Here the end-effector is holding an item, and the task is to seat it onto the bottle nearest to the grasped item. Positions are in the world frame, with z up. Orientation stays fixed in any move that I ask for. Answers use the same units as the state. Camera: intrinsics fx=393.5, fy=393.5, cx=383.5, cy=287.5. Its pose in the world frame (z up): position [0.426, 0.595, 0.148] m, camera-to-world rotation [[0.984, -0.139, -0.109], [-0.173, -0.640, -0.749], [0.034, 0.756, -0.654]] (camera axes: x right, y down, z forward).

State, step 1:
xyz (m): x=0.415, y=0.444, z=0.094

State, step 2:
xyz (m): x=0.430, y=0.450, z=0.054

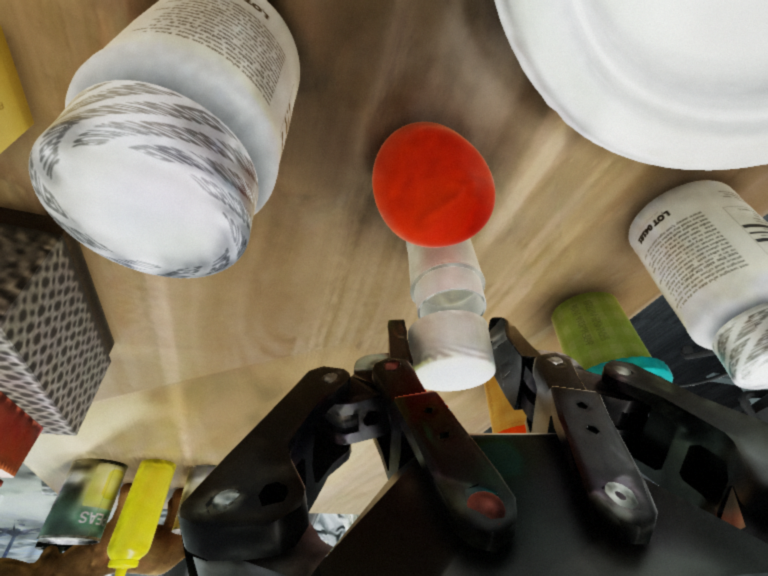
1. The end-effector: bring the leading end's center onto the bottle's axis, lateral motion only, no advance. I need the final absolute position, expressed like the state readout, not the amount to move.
x=0.433, y=0.450, z=0.054

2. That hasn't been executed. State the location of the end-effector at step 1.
x=0.415, y=0.444, z=0.094
